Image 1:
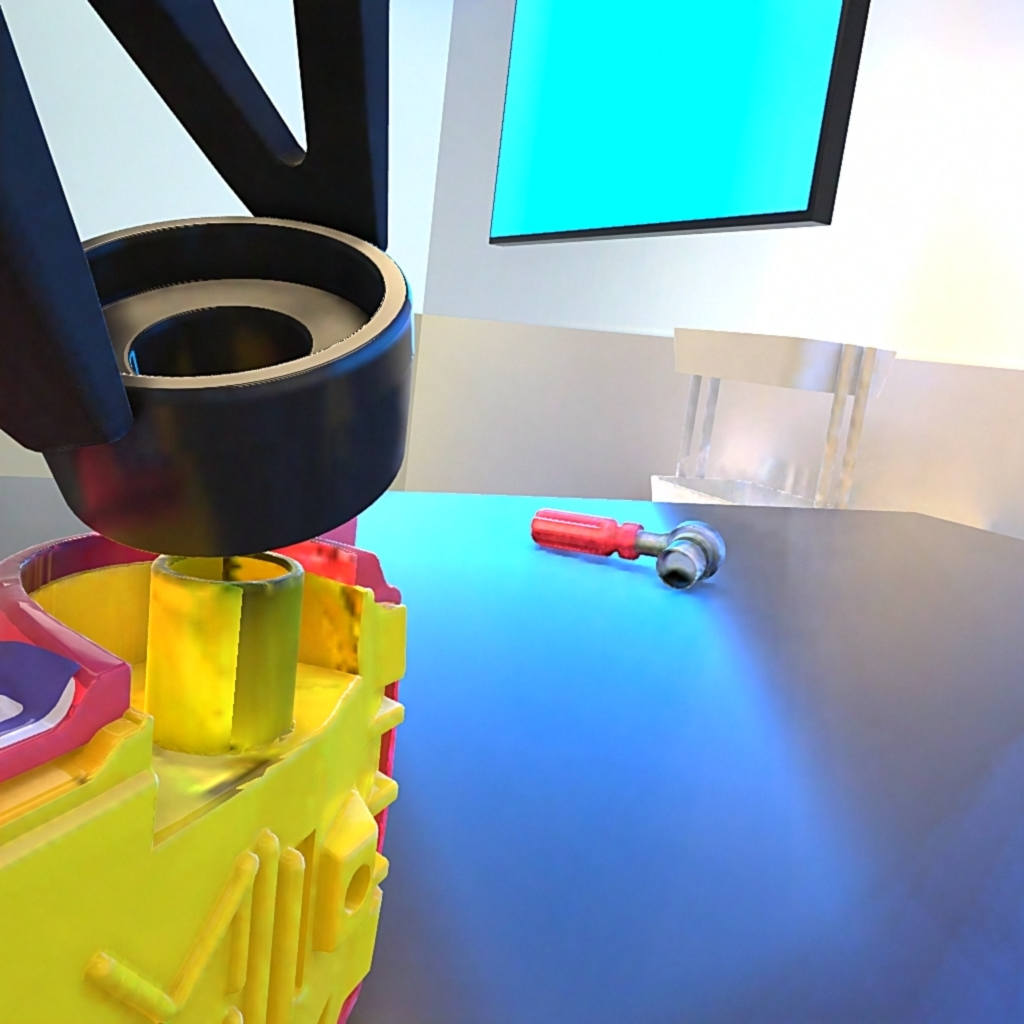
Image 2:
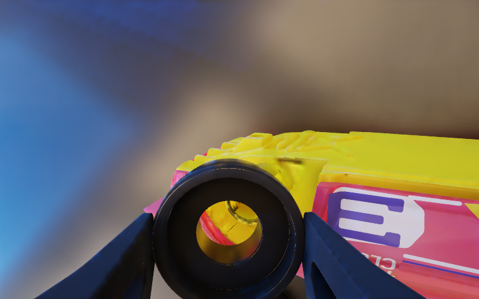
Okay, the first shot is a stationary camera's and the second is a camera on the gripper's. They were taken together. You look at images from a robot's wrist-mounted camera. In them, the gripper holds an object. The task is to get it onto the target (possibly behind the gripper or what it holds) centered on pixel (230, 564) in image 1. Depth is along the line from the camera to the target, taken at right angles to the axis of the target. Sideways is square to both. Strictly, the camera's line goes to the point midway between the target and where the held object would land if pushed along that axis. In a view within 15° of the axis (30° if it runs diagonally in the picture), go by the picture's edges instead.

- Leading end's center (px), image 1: (238, 449)
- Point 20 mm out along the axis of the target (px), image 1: (239, 419)
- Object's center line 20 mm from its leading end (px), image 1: (215, 312)
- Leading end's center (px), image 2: (229, 217)
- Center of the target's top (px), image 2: (245, 202)
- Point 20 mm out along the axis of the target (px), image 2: (222, 223)
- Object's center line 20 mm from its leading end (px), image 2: (229, 238)
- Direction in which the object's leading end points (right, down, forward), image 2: [-0.03, -0.13, 0.99]
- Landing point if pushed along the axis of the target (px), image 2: (246, 201)
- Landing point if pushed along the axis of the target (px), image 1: (231, 565)
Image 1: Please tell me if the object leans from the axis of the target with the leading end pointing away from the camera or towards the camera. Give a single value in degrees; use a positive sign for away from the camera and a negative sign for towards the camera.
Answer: 26.2
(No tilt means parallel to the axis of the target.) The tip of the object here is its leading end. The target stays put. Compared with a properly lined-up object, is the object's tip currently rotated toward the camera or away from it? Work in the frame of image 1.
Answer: The tip is rotated 26.2° away from the camera.
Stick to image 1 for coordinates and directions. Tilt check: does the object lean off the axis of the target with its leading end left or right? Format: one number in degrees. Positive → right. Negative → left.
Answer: 10.5
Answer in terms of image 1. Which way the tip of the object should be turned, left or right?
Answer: It should be turned to the left.
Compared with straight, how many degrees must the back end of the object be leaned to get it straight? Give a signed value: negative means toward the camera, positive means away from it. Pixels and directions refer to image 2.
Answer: +24.5°
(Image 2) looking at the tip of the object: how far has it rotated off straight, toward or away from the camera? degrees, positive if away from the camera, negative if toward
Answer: +24.5°
